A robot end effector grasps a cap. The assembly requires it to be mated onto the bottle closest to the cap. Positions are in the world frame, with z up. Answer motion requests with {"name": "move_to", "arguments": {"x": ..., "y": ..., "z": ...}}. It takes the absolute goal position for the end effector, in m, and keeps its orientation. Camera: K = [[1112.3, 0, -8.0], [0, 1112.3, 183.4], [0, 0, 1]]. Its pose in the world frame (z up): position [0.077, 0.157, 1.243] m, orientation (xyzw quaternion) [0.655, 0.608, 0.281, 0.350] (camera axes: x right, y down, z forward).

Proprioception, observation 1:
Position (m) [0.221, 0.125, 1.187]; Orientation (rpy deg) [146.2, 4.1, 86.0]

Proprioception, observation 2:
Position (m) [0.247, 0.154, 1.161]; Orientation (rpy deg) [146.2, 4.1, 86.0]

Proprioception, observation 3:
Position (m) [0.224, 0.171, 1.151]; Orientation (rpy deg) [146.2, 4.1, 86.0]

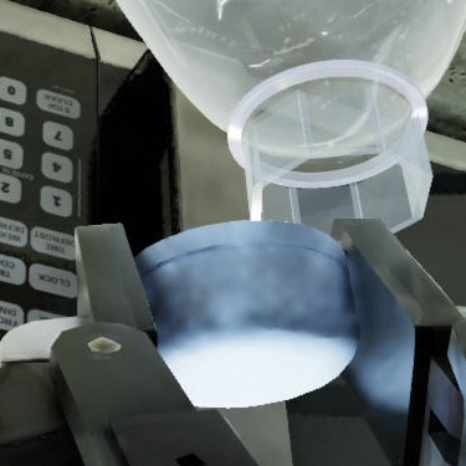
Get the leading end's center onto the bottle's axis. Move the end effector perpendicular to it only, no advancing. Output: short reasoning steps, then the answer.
Now at [0.224, 0.171, 1.151]
Move by [-0.002, 0.016, 0.000]
x: 0.224 - 0.002 = 0.222
y: 0.171 + 0.016 = 0.187
z: 1.151 + 0.000 = 1.151
Answer: {"name": "move_to", "arguments": {"x": 0.222, "y": 0.187, "z": 1.151}}
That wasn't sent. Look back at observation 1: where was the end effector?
[0.221, 0.125, 1.187]
